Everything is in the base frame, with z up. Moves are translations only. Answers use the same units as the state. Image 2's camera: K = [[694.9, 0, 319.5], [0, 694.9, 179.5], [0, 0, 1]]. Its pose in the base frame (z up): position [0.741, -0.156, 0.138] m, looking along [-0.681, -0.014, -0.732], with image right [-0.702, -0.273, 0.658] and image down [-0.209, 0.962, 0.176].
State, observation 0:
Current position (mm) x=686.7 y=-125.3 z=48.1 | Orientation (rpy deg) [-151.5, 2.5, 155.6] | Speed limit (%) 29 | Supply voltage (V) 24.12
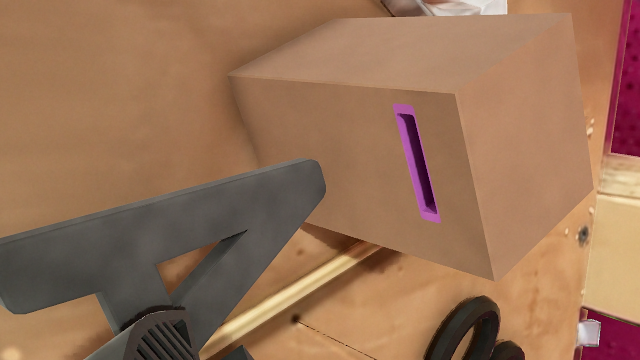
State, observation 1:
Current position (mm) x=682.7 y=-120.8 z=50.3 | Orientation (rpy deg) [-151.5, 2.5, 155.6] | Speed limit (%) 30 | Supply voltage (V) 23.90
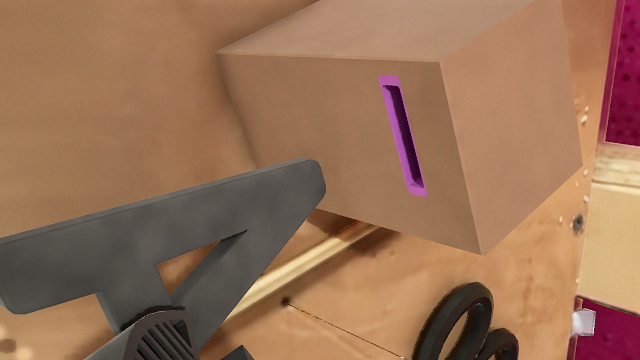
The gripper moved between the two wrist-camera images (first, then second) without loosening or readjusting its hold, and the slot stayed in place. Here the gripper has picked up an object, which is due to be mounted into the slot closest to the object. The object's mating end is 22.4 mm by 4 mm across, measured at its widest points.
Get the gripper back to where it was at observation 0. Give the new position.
x=686.7 y=-125.3 z=48.1

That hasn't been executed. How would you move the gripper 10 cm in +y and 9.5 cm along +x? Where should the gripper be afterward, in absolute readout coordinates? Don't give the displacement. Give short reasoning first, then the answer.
Now at x=682.7 y=-120.8 z=50.3
Move by x=95.0 y=100.0 z=0.0
x: 682.7 + 95.0 = 777.7
y: -120.8 + 100.0 = -20.8
z: 50.3 + 0.0 = 50.3
=> x=777.7 y=-20.8 z=50.3
